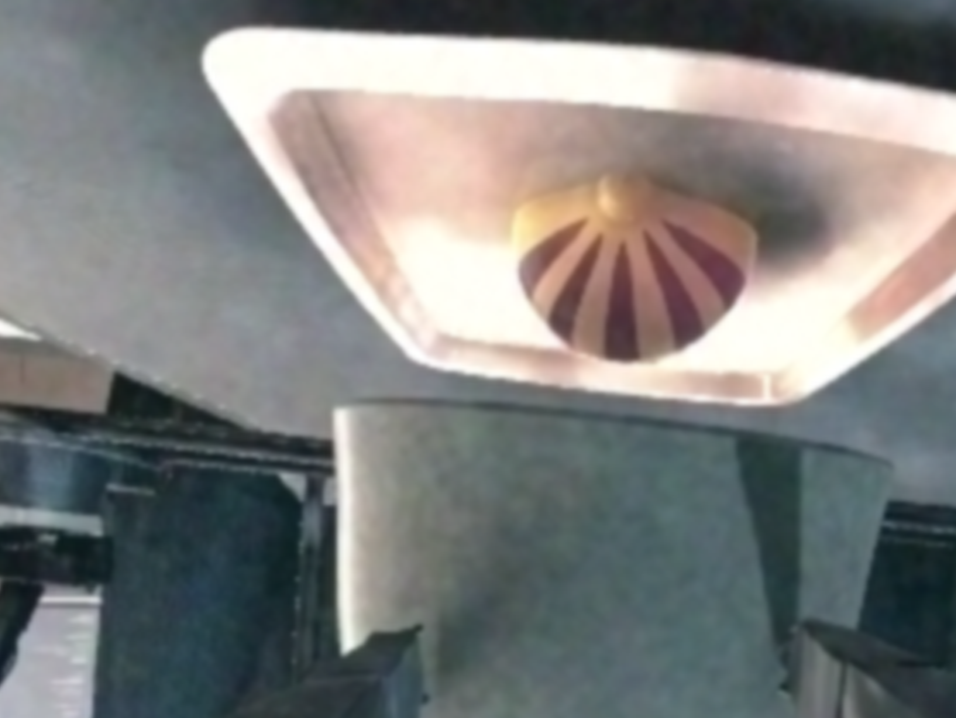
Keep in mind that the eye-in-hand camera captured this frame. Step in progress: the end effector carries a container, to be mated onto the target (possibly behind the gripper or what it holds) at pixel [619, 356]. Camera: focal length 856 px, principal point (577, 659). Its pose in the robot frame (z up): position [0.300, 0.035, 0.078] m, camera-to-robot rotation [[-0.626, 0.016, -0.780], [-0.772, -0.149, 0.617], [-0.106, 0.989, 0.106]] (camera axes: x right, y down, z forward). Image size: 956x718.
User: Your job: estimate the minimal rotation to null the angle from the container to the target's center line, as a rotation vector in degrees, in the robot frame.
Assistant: [2, 4, 0]
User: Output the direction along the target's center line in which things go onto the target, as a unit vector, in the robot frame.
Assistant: [0.00, 0.00, -1.00]
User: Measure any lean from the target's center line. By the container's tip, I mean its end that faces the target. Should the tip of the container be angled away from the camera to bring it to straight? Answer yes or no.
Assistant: yes
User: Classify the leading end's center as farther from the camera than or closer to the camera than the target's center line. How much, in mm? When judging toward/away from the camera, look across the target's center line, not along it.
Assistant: Can't tell exactly from this view: somewhere between 17 mm closer and 3 mm closer. I'd look again from closer, or from another side.
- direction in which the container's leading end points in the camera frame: [0.10, -0.98, -0.18]
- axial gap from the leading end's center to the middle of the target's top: 21 mm
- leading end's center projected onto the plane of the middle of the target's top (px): (622, 347)
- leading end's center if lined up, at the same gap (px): (610, 444)
